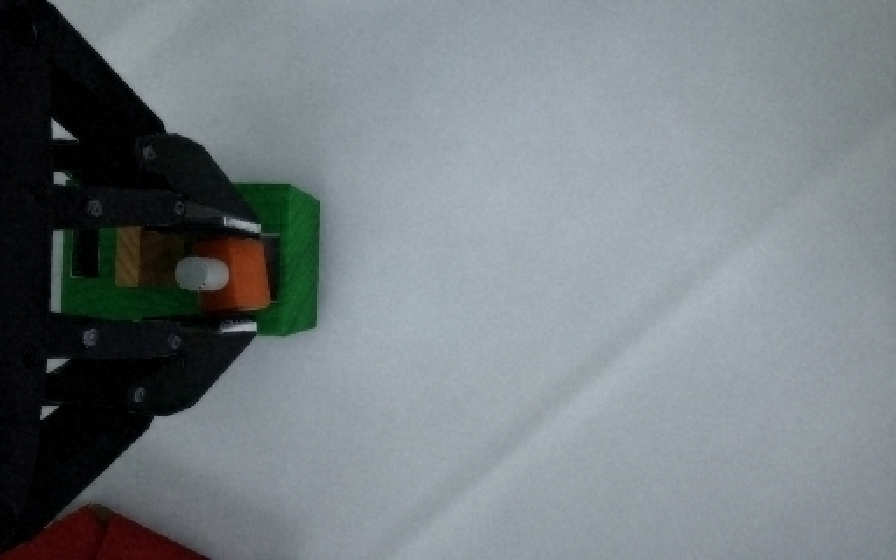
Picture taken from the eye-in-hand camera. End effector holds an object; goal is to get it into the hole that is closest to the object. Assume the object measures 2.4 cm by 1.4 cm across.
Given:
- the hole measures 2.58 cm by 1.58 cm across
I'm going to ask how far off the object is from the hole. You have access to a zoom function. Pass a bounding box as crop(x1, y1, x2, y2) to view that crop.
crop(160, 190, 350, 380)
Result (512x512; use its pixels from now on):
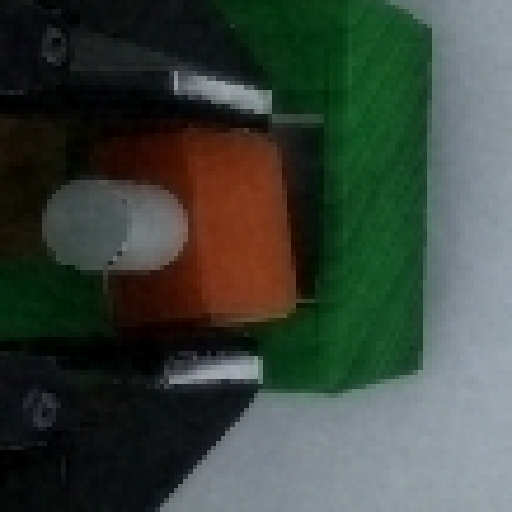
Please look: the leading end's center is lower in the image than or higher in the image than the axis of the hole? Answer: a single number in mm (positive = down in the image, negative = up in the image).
+3.5
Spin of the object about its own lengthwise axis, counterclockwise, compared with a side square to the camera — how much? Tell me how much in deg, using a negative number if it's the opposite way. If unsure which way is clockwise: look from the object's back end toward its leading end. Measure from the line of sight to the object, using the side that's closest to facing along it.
+11
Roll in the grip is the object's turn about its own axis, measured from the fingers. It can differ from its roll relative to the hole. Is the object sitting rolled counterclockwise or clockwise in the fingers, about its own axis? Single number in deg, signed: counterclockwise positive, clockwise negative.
+10
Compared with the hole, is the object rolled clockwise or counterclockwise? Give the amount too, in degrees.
counterclockwise, 10°
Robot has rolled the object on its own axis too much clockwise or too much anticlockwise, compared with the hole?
anticlockwise
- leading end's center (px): [244, 232]
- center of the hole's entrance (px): [261, 207]
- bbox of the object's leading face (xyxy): [187, 139, 302, 324]
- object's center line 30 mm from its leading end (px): [117, 226]
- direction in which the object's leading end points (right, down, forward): [0.06, 0.01, 1.00]
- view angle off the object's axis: 26°
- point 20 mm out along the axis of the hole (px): [187, 201]
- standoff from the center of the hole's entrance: 4.1 mm
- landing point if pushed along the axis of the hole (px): [258, 232]
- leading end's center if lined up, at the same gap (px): [247, 206]
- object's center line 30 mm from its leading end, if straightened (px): [119, 227]
